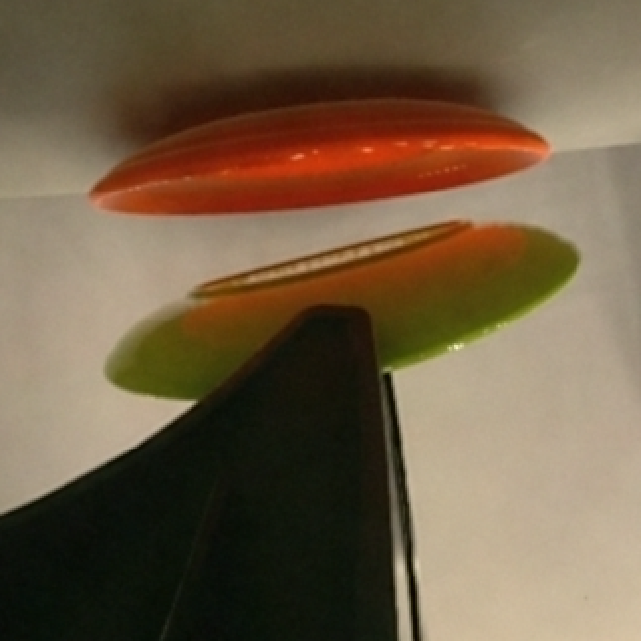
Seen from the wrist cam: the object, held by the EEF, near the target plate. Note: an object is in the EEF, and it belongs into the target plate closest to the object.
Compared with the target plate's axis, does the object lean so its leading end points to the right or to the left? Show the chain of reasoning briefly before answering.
Leading end at (329, 254)
10 mm back along its center line: (336, 284)
If it were straight, that would be at (331, 285)
The difference has a component of 4.4 px to the right
At about 3.12 px/mm, that's 4.4 / 3.12 = 1.4 mm
Its rear end leans asin(1.4 / 10) = 8° that way, so its leading end points to the left
Answer: left
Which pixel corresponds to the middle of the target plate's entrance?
(321, 194)
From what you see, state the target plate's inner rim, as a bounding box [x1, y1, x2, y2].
[100, 149, 540, 215]
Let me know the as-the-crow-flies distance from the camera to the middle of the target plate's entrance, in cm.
16.3 cm
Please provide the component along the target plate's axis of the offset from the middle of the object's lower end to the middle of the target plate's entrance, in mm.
20.3
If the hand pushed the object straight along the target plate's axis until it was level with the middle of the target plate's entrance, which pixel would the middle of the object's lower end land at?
(322, 192)
